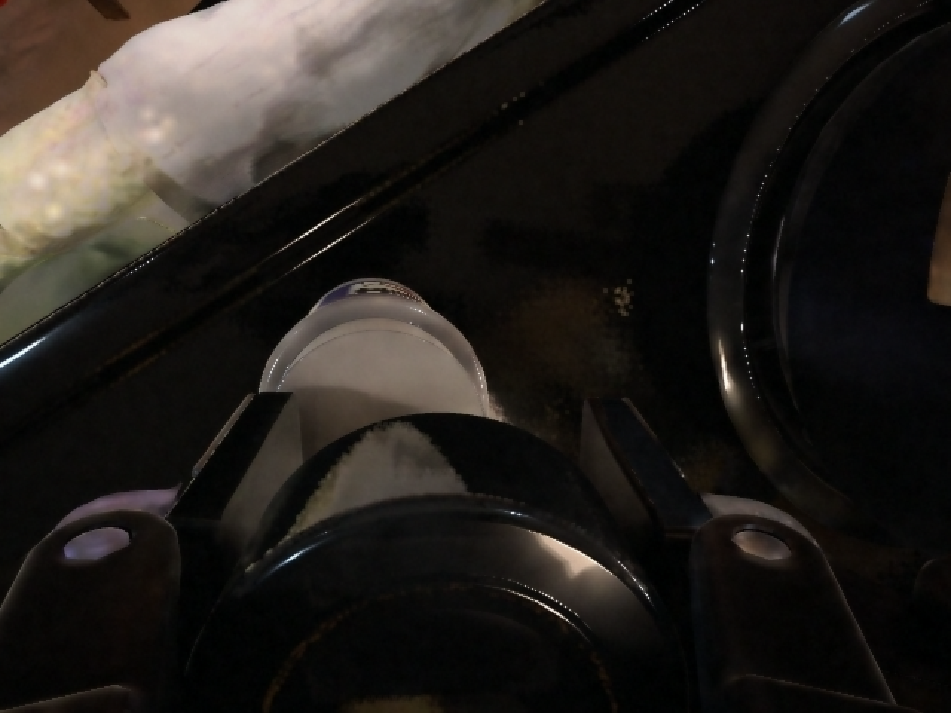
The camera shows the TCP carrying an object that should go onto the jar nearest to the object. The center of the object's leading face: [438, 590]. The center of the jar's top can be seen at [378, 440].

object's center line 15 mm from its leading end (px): [440, 684]
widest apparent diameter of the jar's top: 226 px
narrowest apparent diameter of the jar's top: 211 px
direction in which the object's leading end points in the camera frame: [-0.07, -0.23, 0.97]
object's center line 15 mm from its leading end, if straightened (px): [456, 674]
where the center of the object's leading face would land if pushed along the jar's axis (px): [414, 478]
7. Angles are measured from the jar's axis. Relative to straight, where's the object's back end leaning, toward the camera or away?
It's leaning away from the camera.
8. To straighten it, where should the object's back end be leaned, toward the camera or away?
It should be leaned toward the camera.
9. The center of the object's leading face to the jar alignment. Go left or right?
left
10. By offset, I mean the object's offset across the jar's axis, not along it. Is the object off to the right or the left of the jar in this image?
The right
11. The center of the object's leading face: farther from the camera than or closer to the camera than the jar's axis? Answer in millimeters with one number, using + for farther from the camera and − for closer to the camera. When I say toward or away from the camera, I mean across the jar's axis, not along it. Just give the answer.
8.1
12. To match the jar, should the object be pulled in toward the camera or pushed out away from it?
Pulled in
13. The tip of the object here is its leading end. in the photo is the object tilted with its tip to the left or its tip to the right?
right
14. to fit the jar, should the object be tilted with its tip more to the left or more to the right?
left
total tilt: 7°
